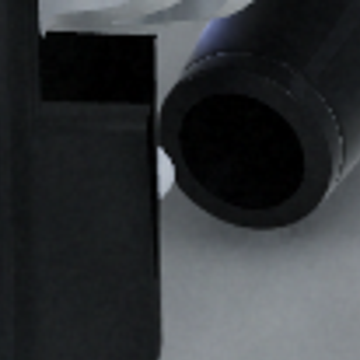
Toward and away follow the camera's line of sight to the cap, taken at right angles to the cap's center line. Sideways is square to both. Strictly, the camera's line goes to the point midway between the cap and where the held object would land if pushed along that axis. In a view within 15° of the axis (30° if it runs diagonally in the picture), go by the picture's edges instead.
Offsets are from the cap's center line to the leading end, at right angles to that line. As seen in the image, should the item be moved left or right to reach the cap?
Right
